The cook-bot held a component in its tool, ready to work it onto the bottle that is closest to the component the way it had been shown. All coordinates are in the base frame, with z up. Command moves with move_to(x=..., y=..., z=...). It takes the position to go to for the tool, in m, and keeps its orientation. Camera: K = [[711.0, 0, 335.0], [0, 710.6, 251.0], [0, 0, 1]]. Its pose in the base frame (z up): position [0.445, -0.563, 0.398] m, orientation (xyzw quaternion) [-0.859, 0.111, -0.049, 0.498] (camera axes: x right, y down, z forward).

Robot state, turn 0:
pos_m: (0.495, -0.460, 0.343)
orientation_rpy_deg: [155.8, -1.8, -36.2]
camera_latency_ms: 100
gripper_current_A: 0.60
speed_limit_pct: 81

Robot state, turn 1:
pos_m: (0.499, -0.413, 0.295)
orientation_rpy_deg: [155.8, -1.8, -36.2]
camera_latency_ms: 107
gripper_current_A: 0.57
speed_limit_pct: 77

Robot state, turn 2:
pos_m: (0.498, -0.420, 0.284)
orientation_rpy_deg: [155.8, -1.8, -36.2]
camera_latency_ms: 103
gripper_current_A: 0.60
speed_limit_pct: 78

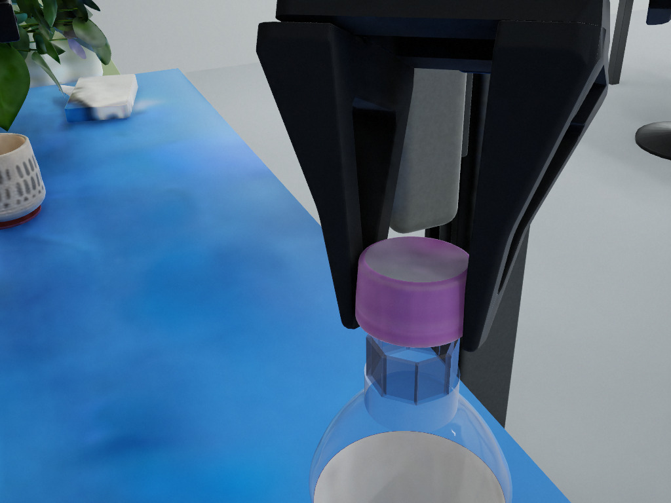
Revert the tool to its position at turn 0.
move_to(x=0.495, y=-0.460, z=0.343)
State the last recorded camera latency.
103 ms
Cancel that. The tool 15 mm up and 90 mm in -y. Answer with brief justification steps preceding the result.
Now at (0.498, -0.420, 0.284)
Move by (0.000, -0.090, 0.015)
x: 0.498 + 0.000 = 0.498
y: -0.420 - 0.090 = -0.510
z: 0.284 + 0.015 = 0.299
=> move_to(x=0.498, y=-0.510, z=0.299)
